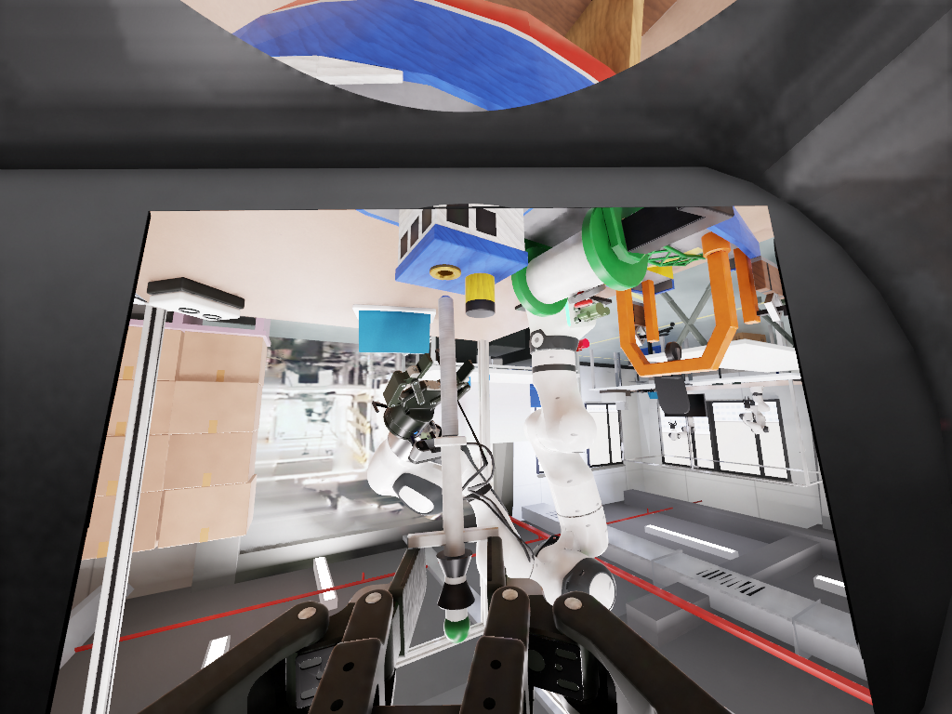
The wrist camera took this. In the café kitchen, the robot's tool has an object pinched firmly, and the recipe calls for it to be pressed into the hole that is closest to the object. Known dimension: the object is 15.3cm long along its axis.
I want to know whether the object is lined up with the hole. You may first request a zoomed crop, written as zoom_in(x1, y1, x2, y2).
zoom_in(410, 240, 520, 350)
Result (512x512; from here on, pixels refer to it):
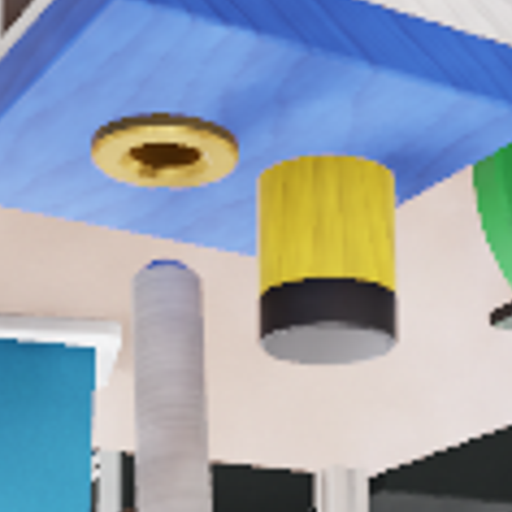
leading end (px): [165, 267]
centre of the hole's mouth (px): [165, 161]
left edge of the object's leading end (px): [133, 267]
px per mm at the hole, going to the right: 8.7
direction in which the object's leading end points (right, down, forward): [-0.06, -0.96, 0.26]
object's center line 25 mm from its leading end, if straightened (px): [165, 483]
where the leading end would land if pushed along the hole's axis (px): [166, 156]
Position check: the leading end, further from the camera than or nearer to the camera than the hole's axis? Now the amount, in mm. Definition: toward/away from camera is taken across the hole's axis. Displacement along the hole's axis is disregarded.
nearer, 2 mm
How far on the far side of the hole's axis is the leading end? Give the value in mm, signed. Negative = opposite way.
-2
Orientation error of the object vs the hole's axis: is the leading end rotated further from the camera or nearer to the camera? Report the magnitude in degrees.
further, 6°
